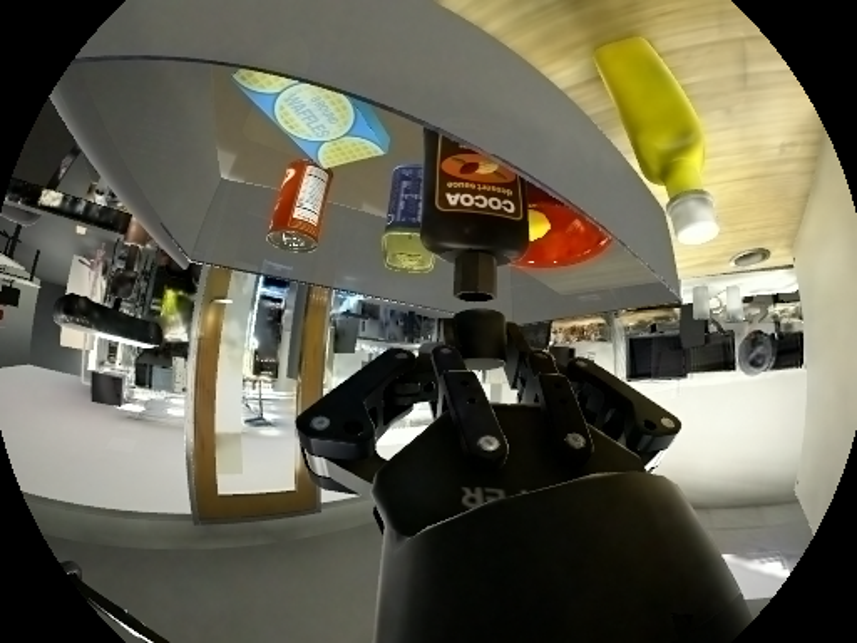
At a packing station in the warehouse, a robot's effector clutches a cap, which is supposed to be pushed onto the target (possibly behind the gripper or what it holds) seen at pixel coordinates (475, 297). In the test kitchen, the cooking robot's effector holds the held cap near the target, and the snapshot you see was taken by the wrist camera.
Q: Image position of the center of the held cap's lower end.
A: (478, 319)
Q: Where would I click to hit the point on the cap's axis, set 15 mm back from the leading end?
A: (478, 344)
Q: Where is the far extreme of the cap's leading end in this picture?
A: (478, 328)
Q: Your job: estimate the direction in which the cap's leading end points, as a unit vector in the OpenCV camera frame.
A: [0.06, -0.93, 0.36]
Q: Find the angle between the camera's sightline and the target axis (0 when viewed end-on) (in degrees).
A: 75°
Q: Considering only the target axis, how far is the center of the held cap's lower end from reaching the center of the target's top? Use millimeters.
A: 13.1 mm
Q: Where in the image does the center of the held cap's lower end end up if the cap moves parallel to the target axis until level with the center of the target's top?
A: (479, 296)
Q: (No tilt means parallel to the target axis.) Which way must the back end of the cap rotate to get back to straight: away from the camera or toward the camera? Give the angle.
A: Away from the camera, 11°
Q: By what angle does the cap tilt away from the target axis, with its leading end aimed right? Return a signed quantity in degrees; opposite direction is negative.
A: -2
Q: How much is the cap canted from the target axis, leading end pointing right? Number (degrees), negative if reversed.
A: -2
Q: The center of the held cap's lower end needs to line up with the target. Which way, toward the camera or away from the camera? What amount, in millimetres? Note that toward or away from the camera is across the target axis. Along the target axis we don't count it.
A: Can't tell exactly from this view: somewhere between 3.0 mm toward and 13.0 mm away. A closer look or another angle would help.
